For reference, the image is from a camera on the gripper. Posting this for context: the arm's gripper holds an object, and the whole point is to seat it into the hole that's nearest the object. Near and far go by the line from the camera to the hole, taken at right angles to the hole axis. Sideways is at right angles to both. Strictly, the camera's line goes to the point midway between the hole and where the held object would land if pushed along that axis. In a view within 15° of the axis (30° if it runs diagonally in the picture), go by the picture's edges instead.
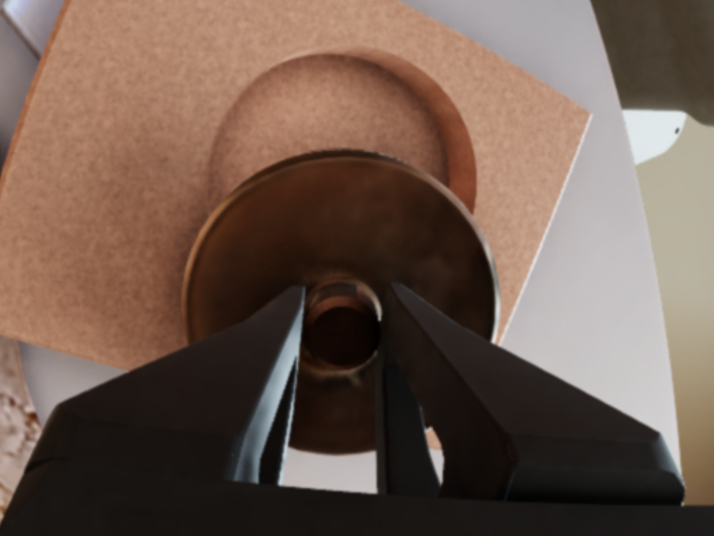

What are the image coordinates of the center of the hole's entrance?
(349,186)
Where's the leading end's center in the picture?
(340,298)
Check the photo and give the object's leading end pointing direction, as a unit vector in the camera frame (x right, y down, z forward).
[-0.05, -0.35, 0.93]
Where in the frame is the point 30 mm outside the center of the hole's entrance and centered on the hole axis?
(394,196)
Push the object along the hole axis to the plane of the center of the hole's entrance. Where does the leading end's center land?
(327,287)
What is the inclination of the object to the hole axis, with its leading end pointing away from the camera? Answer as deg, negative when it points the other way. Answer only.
14
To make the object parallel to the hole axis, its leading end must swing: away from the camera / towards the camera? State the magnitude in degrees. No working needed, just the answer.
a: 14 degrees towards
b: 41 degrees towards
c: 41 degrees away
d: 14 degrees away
a
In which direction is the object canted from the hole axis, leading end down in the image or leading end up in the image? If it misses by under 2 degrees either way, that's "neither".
up
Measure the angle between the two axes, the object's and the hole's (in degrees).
16
